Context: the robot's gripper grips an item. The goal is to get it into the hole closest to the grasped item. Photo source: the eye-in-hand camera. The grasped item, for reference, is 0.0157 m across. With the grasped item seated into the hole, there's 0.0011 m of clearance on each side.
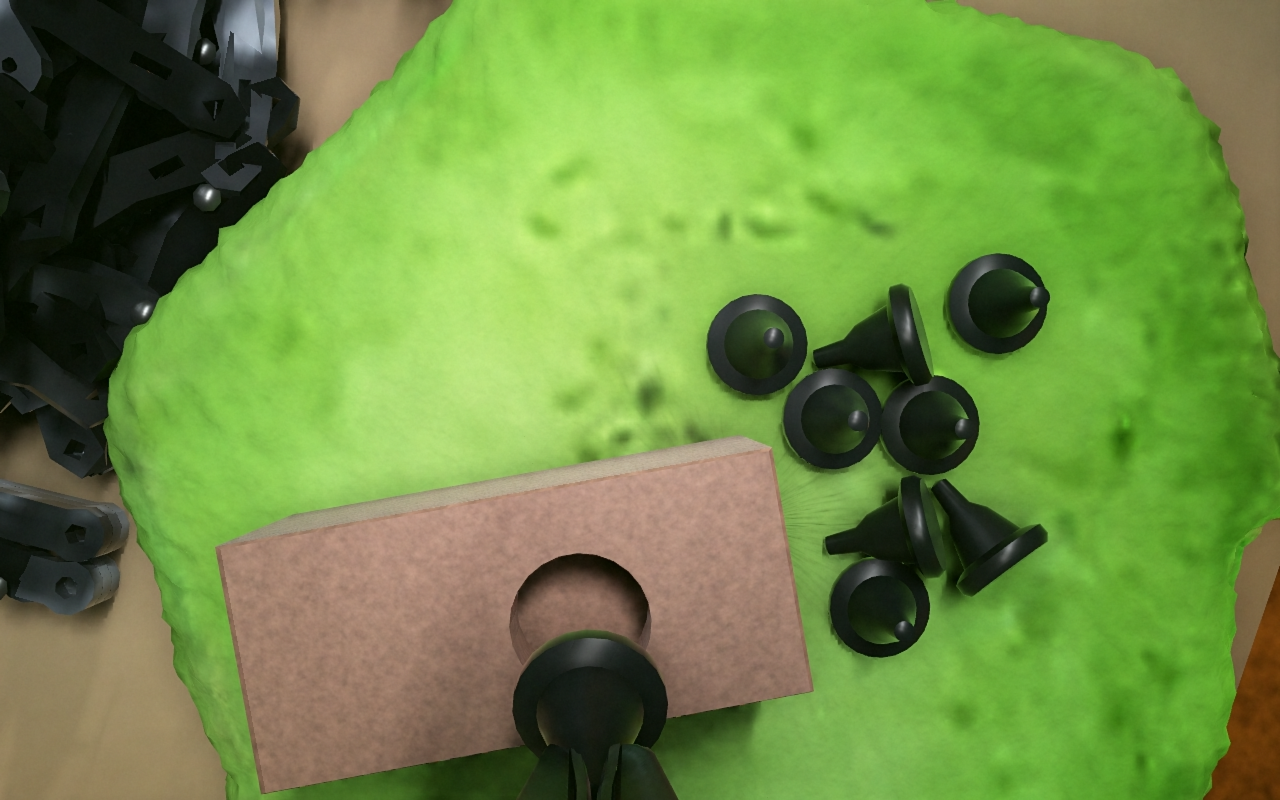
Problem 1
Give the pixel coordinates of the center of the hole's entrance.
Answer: (580, 624)
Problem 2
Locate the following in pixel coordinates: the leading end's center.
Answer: (590, 693)
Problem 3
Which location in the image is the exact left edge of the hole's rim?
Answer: (509, 624)
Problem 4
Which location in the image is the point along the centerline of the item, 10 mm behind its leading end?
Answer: (589, 751)
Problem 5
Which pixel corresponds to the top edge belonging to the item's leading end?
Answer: (590, 624)
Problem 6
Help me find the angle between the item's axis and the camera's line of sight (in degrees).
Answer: 32.1°
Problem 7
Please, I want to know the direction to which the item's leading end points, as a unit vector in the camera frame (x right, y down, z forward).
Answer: [-0.03, -0.27, 0.96]
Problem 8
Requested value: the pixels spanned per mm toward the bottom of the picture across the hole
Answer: 7.9
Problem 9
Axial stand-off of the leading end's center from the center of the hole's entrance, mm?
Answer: Hard to tell when looking along the axis: roughly 18 to 32 mm. A look from the side would settle it.
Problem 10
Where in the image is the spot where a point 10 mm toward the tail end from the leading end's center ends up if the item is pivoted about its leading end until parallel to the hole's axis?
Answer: (588, 726)
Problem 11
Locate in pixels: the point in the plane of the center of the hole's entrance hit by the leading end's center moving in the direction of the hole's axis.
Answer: (593, 637)
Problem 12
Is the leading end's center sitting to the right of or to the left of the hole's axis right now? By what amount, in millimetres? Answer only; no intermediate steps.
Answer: right, 1.7 mm
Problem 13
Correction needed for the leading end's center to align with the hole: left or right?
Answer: left
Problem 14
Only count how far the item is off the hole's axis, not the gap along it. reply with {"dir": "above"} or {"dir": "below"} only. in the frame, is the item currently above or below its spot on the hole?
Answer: {"dir": "below"}
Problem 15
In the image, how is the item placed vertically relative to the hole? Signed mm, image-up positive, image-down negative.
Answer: -1.8 mm
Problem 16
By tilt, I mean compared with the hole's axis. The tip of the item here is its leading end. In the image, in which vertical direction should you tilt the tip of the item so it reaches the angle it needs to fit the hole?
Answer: Down
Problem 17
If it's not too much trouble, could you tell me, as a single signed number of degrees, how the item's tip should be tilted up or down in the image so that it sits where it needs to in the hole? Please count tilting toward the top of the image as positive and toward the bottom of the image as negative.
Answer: -14.5°
